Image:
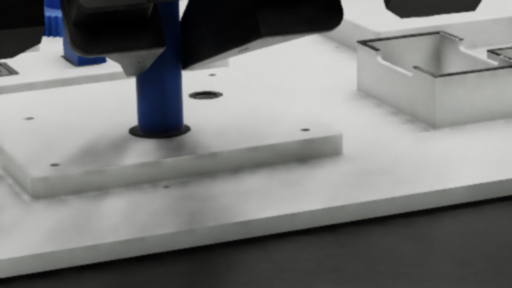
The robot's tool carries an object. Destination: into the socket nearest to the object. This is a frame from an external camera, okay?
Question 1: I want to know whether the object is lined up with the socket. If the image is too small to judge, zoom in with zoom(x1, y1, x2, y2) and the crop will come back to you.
zoom(100, 20, 220, 140)
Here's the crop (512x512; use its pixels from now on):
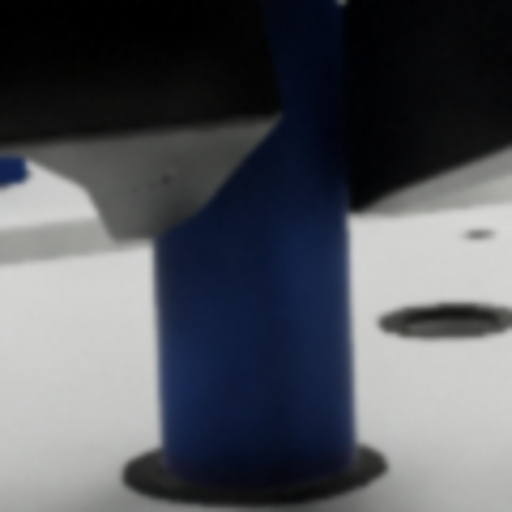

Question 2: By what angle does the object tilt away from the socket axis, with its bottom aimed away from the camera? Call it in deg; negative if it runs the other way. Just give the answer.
0

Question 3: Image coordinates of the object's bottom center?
(259, 466)

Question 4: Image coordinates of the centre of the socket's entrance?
(255, 469)

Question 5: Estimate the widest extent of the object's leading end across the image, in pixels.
196

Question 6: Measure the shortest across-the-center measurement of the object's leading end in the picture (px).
53

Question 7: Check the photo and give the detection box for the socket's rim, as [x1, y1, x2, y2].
[151, 442, 359, 498]

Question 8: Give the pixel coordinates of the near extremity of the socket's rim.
(257, 498)

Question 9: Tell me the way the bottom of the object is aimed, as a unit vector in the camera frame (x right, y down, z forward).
[0.03, 0.96, 0.28]

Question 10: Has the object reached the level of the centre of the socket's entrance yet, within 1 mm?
Yes

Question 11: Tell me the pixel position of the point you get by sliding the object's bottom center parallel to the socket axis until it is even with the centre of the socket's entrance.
(260, 468)

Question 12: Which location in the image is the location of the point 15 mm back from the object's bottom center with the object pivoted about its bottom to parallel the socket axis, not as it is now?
(251, 290)
